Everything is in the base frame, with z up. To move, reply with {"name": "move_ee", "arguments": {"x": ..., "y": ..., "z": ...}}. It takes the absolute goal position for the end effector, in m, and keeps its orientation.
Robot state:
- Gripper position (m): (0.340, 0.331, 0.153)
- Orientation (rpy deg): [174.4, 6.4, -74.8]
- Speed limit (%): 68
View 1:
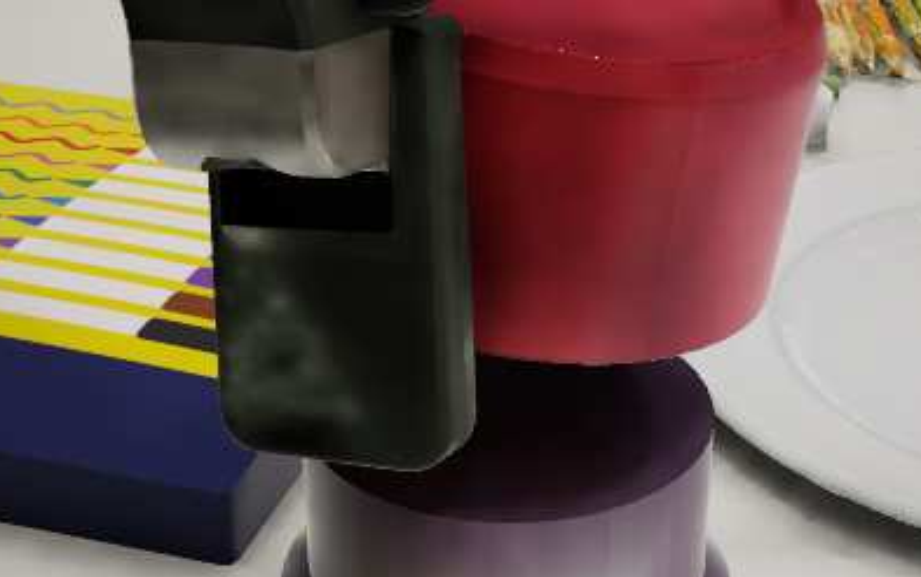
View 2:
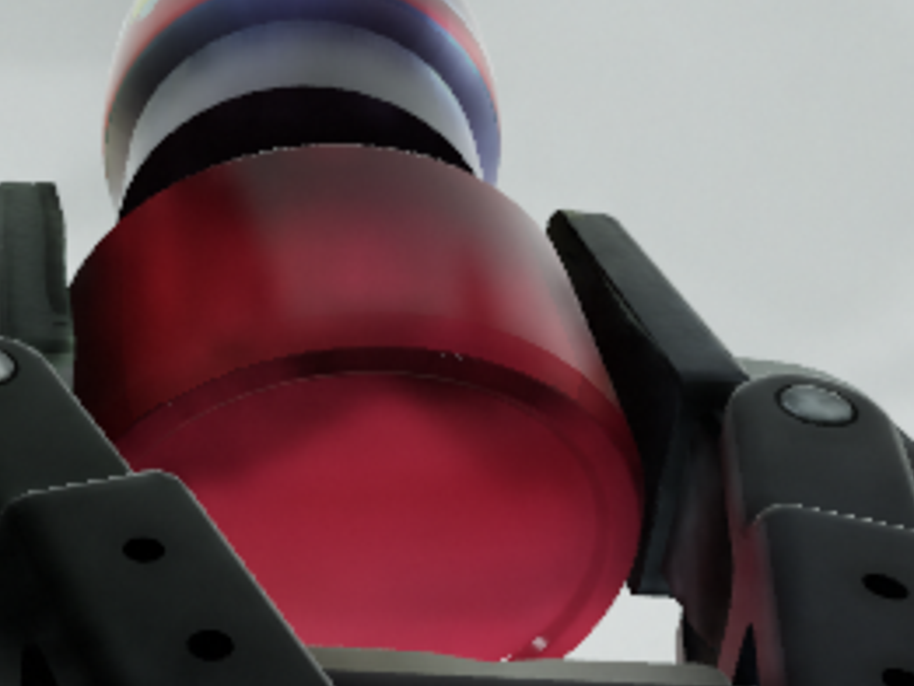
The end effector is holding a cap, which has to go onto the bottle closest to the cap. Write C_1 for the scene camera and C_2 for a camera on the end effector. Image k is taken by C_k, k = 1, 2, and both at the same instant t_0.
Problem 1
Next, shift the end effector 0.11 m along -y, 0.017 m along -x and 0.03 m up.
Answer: {"name": "move_ee", "arguments": {"x": 0.323, "y": 0.221, "z": 0.183}}
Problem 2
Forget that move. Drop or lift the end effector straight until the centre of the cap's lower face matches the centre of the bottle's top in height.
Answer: {"name": "move_ee", "arguments": {"x": 0.340, "y": 0.331, "z": 0.135}}
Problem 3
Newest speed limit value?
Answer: 68%
